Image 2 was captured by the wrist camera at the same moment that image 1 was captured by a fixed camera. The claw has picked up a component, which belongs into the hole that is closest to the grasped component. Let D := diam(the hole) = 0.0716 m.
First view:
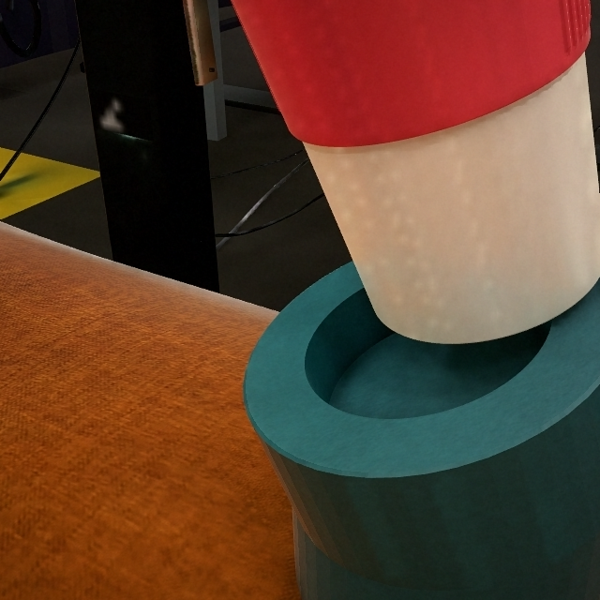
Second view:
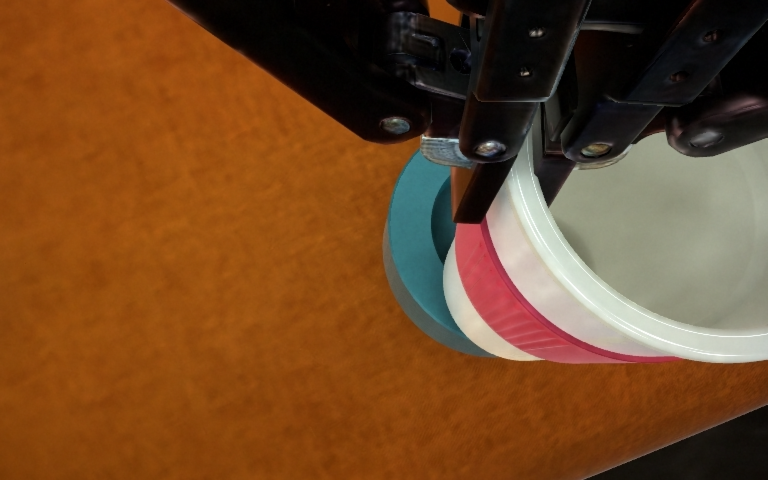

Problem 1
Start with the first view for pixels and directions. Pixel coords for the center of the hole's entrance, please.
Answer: (423, 331)
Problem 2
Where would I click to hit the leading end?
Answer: (484, 273)
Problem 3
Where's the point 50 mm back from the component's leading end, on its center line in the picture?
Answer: (443, 118)
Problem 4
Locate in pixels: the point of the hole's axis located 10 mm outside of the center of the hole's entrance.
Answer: (414, 303)
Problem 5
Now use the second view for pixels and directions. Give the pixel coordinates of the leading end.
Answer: (519, 282)
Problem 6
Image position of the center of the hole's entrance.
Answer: (509, 226)
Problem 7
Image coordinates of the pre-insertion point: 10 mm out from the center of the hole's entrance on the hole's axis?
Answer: (514, 219)
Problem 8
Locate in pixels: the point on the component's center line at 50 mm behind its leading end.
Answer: (554, 257)
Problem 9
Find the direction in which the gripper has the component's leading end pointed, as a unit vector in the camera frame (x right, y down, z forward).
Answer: [-0.06, 0.24, 0.97]
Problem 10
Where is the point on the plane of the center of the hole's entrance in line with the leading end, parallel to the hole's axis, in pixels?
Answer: (517, 283)
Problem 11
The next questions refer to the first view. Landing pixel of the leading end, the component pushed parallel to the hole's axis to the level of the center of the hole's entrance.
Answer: (486, 280)
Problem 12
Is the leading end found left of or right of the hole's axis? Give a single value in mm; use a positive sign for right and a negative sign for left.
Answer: 21.4
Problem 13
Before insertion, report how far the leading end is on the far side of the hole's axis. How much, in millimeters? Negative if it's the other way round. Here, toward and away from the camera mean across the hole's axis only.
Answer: 15.9
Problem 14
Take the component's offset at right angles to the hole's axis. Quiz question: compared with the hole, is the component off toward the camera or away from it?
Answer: Away from it
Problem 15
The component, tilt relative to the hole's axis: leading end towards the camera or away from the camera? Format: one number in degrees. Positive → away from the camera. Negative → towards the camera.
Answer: -1
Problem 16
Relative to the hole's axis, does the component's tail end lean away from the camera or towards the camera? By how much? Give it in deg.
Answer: away, 1°
